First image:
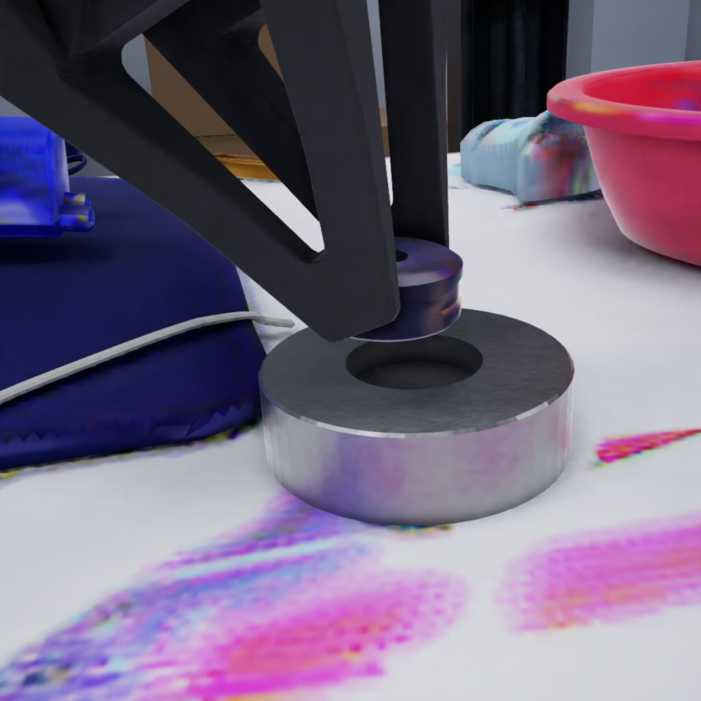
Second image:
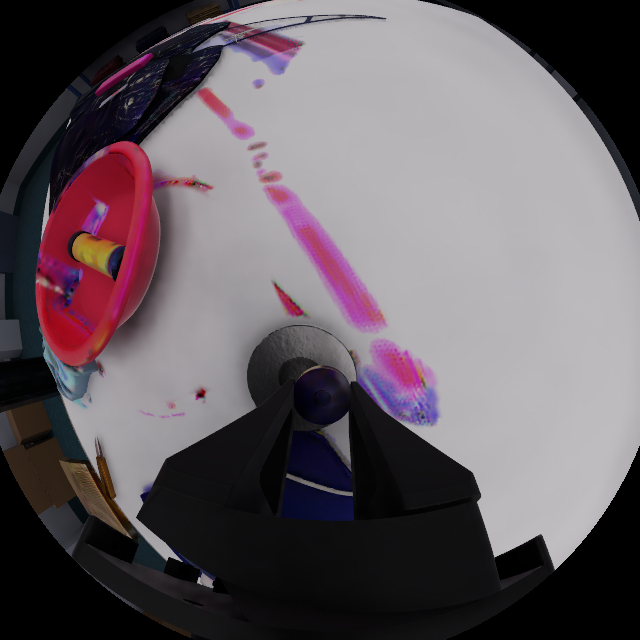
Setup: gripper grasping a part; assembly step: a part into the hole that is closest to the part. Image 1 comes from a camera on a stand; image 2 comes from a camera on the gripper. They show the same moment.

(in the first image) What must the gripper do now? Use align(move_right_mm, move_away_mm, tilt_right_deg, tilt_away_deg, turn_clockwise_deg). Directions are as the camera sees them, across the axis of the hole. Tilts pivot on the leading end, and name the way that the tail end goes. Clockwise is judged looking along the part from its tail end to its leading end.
align(5.0, 11.9, -2, 1, 0)
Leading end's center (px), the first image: [386, 314]
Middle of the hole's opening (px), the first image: [413, 359]
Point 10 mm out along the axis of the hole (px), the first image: [412, 314]
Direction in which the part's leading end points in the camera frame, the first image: [0.01, 0.91, 0.41]
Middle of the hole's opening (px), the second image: [300, 381]
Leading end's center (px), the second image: [322, 391]
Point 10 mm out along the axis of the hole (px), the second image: [298, 386]
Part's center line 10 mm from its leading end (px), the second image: [322, 397]
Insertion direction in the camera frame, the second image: [0.04, -0.01, 1.00]
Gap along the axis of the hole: 15 mm
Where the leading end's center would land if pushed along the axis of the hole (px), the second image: [323, 383]
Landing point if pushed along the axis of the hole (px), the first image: [389, 385]
